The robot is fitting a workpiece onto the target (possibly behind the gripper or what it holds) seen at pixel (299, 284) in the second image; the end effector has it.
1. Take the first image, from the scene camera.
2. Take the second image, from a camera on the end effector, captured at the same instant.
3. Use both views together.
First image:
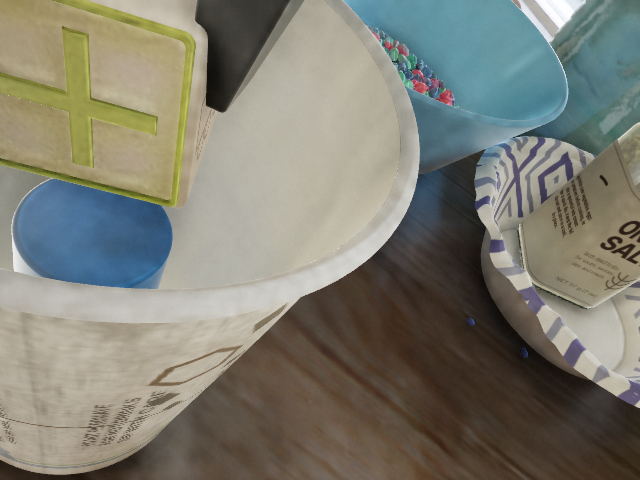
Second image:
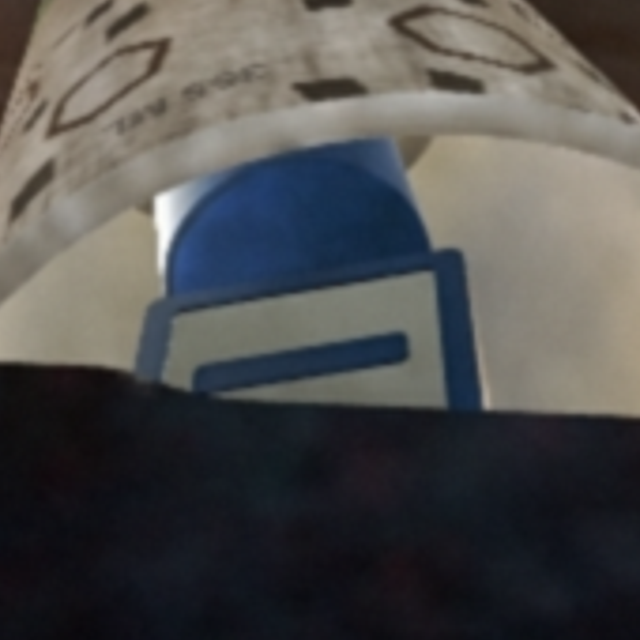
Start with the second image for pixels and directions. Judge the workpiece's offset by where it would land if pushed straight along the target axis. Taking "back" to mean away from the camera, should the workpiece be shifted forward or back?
back
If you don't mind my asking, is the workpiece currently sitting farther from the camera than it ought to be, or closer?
closer
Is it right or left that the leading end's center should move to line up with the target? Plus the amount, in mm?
Left, 0.5 mm
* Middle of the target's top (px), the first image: [97, 225]
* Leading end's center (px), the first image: [117, 128]
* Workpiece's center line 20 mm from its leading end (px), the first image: [120, 16]
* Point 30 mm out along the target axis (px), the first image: [114, 110]
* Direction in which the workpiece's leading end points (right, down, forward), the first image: [-0.30, 0.62, 0.73]
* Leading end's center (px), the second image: [332, 407]
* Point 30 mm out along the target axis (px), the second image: [337, 458]
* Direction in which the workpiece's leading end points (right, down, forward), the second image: [0.02, -0.44, 0.90]
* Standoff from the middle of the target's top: 24.9 mm
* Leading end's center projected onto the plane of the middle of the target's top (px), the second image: [300, 269]
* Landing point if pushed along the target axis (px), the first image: [103, 219]
